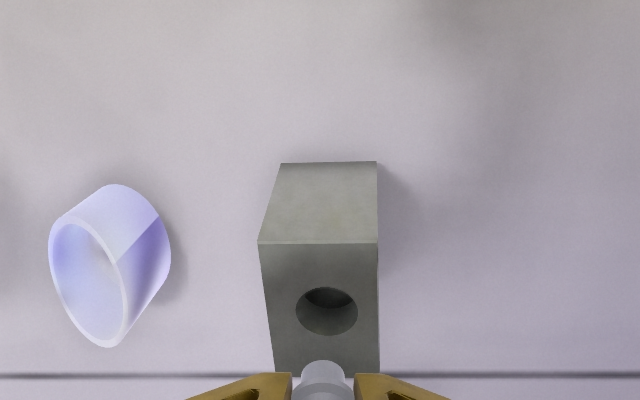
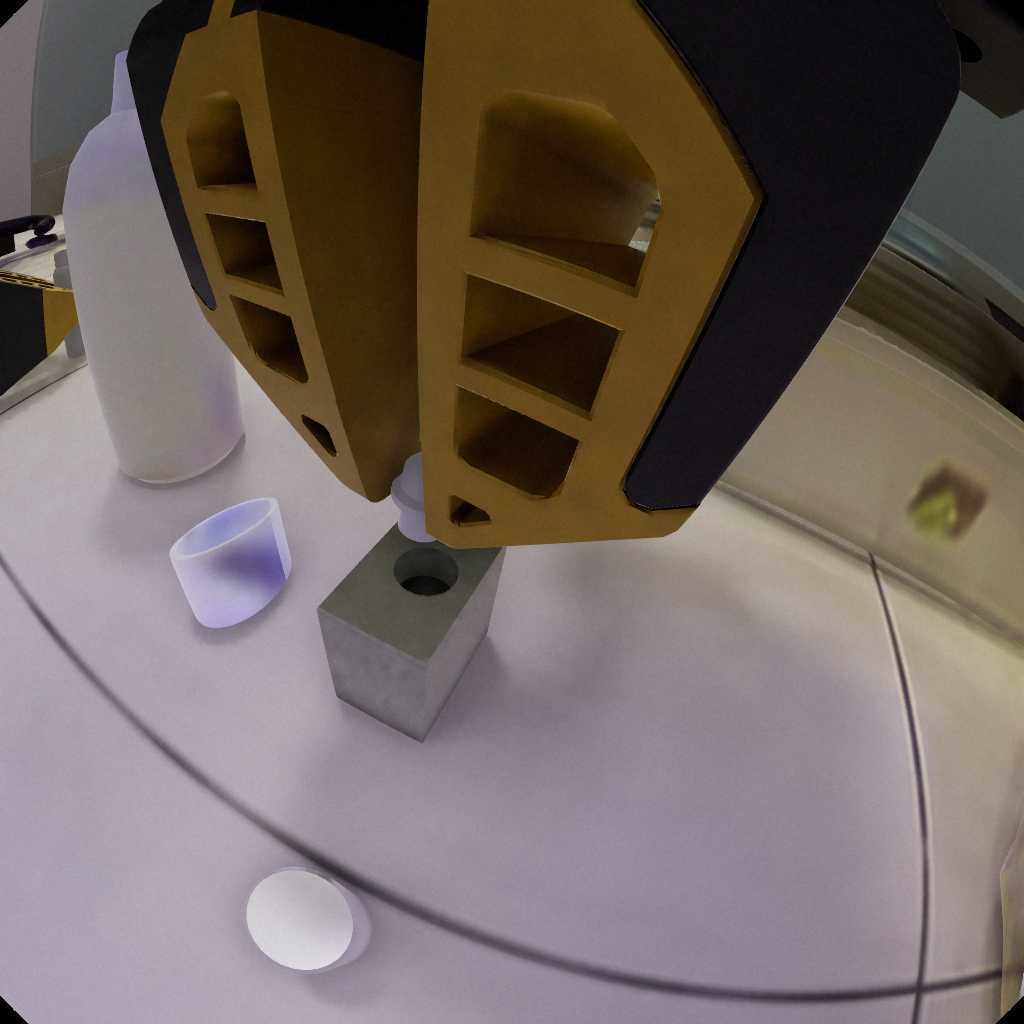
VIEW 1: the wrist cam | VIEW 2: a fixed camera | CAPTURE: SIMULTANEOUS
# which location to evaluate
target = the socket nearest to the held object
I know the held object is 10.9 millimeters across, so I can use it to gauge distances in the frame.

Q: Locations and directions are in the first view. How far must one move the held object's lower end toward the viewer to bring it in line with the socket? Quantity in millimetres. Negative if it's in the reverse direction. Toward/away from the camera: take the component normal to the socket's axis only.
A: 3.0

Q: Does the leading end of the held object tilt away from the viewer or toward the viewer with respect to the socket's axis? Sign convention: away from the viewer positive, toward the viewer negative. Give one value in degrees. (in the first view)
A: 4

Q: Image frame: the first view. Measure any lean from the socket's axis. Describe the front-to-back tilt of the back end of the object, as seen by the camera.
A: Leaning toward the camera

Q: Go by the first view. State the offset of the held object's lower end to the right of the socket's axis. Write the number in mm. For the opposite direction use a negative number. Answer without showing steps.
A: 0.5

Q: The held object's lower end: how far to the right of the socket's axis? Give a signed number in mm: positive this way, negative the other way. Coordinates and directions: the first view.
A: 0.5

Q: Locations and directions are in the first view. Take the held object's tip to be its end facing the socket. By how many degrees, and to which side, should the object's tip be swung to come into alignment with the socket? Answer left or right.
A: 4 degrees, right

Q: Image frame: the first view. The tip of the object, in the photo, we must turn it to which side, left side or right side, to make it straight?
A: right
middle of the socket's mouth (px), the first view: (326, 312)
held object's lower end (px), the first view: (322, 376)
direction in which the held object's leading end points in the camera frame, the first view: [0.01, -0.44, 0.90]
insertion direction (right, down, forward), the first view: [0.08, -0.50, 0.86]
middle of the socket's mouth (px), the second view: (426, 570)
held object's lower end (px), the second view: (421, 526)
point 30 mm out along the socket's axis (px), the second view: (438, 424)
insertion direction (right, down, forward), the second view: [-0.17, 0.76, 0.63]
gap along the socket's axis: 13.1 mm
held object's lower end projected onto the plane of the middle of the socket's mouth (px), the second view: (418, 581)
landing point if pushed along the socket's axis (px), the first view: (328, 324)

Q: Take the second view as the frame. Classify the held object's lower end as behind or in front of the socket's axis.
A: in front

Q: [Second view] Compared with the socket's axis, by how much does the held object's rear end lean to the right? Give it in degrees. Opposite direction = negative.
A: 5
